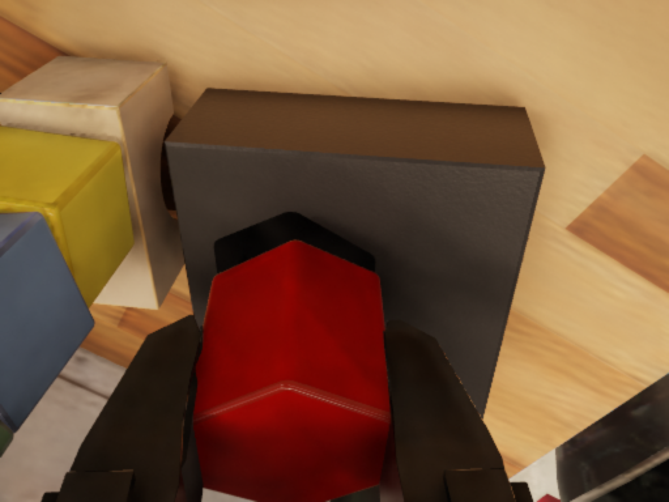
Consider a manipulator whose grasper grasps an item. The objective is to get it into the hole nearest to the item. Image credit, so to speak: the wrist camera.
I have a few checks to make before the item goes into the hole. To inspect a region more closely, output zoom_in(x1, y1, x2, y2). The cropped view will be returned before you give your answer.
zoom_in(100, 130, 460, 490)
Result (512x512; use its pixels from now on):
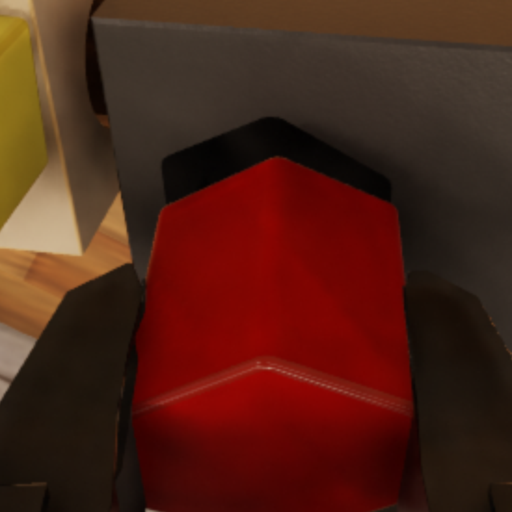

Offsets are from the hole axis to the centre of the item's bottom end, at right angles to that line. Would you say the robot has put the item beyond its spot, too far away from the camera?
No

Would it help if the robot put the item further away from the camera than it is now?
Yes

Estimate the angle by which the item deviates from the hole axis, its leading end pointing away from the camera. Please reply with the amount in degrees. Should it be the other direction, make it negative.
-1

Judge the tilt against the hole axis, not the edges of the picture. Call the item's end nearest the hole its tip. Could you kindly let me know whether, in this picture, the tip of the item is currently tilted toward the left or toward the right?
The tip is tilted toward the left.

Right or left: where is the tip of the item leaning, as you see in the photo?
left

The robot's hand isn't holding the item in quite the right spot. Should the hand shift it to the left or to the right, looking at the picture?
It should shift it to the left.

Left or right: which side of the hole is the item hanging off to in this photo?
right
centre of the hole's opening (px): [276, 220]
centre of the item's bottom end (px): [280, 252]
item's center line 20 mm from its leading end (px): [280, 347]
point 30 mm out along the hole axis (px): [241, 348]
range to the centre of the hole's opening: 15.2 cm
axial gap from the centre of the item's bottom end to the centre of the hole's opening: 9.0 mm
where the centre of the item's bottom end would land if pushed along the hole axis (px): [289, 218]
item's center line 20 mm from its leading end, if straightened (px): [257, 341]
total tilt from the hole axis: 10 degrees
